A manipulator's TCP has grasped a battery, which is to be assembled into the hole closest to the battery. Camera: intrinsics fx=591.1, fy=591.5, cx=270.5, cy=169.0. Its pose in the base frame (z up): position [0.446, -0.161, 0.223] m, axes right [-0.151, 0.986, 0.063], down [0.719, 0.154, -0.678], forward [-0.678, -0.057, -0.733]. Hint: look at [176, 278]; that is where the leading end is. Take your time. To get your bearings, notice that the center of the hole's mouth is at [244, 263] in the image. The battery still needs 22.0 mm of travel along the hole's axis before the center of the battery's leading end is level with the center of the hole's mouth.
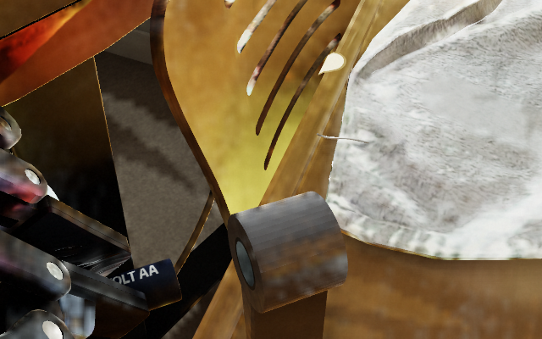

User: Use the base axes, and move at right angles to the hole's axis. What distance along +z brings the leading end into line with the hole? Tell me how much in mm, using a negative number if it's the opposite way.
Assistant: +3.0
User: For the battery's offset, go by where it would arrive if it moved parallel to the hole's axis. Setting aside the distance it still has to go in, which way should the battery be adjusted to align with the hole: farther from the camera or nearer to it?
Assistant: Nearer
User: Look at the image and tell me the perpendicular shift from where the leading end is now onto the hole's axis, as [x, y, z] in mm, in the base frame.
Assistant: [3.8, 2.4, 3.0]
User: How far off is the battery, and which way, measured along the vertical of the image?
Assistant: 2.3 mm toward the top
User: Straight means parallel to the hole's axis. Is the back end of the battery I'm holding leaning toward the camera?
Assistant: No.
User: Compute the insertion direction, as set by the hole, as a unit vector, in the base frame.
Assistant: [-0.53, 0.85, 0.00]
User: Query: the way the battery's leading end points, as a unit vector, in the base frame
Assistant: [-0.51, 0.86, 0.05]
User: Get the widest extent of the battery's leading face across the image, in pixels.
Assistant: 44
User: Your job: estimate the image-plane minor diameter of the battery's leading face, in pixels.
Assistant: 3
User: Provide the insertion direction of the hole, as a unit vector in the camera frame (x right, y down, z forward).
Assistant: [0.92, -0.25, 0.31]
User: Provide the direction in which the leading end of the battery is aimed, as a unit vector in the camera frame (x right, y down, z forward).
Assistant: [0.93, -0.27, 0.26]
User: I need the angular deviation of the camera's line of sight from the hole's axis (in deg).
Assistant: 77
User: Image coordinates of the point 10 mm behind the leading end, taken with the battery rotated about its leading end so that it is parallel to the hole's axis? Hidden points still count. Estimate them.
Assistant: [146, 288]
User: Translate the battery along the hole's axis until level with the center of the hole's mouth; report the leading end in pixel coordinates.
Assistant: [239, 258]
